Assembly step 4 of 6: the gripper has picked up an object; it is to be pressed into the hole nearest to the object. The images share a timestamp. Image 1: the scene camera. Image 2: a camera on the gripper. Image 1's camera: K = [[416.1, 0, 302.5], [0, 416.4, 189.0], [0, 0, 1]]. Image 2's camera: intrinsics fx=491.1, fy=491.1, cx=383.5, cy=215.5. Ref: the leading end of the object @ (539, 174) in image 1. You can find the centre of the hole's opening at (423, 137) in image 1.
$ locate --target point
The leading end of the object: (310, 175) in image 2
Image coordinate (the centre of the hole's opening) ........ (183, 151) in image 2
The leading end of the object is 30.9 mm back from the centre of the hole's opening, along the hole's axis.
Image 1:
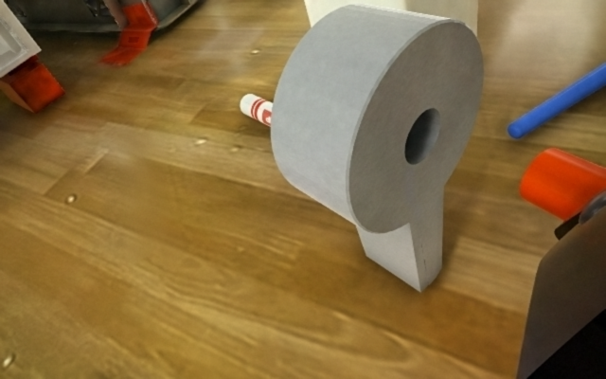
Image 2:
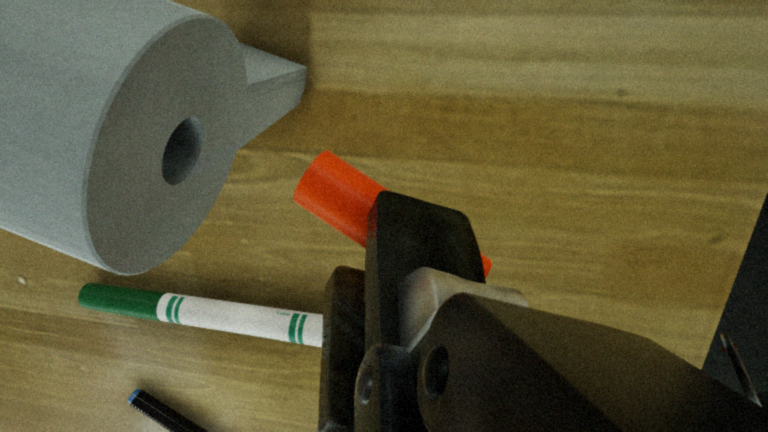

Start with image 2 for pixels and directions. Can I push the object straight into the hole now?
No. Tilt the object's back end 13 degrees toward the top of the picture, pivoting on its leading end. Shift the object 5.3 mm toward the bottom of the picture. Then guide it straight in.
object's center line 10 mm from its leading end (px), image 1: (578, 192)
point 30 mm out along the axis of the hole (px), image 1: (527, 177)
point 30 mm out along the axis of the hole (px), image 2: (299, 195)
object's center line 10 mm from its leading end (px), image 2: (346, 198)
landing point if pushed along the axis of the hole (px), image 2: (191, 130)
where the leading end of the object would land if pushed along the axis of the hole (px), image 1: (433, 134)
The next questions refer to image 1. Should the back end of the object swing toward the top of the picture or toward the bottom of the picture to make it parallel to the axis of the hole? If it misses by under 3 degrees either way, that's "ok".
up
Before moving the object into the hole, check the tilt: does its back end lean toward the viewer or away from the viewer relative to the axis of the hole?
toward
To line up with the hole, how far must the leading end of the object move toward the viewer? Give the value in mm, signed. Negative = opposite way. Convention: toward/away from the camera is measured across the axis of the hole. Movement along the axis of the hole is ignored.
5.0
